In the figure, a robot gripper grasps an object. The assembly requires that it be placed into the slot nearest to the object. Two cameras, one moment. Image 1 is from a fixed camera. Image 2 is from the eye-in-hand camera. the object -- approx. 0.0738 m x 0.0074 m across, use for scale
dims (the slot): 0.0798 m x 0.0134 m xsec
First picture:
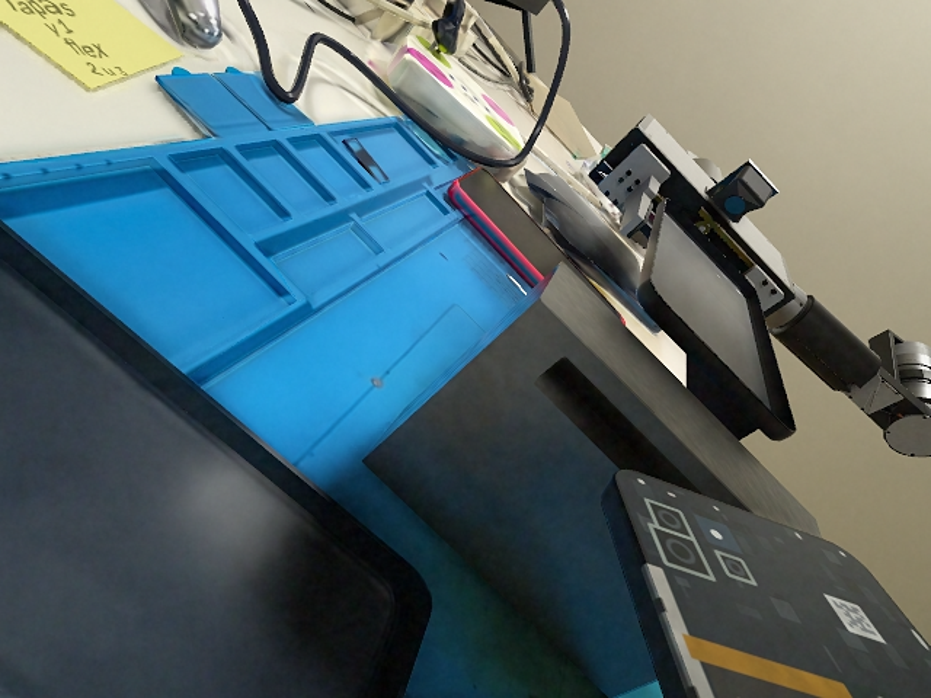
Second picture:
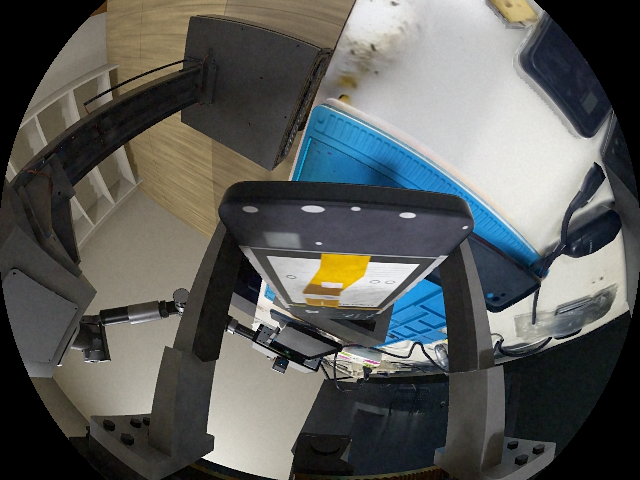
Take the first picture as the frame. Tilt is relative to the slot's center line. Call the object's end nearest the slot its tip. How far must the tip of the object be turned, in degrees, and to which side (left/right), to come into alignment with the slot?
18 degrees, right

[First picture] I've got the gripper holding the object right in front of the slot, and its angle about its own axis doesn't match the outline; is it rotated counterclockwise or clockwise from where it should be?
It's rotated 19° counterclockwise from where it should be.

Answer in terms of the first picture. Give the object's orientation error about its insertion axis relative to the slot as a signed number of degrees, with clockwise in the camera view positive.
-19°

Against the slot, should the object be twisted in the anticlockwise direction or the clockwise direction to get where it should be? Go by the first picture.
clockwise

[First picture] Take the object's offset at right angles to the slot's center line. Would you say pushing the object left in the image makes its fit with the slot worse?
No

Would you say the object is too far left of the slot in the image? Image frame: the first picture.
No

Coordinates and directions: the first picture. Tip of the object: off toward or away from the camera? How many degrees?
Toward, 4°

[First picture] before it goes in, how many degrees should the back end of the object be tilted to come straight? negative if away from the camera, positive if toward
+4°
